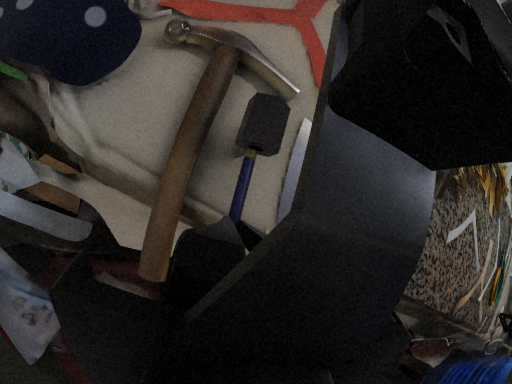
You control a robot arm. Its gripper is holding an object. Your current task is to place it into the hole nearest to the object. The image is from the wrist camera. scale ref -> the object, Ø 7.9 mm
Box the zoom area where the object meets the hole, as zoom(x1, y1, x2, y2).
zoom(210, 110, 310, 210)
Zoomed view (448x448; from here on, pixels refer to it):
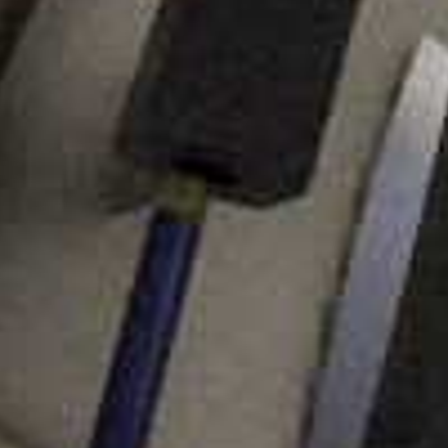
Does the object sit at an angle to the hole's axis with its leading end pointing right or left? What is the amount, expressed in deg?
Left, 2°
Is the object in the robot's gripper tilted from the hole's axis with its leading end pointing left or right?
Left
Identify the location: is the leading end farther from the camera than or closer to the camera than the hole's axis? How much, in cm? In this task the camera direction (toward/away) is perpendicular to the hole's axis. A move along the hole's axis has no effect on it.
Unclear from this view: probably between 0.20 cm closer and 0.80 cm farther. I'd look again from closer, or from another side.
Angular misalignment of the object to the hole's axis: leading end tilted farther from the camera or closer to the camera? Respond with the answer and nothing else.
Farther
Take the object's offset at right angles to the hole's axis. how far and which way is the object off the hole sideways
2.2 mm left
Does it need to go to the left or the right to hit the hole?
right
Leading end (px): [187, 182]
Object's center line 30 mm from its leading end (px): [138, 368]
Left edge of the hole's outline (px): [172, 162]
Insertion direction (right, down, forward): [0.28, -0.95, 0.12]
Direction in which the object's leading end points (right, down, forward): [0.23, -0.94, 0.25]
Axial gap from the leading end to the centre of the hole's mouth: 0.16 cm
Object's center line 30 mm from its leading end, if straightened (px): [130, 371]
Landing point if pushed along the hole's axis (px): [190, 173]
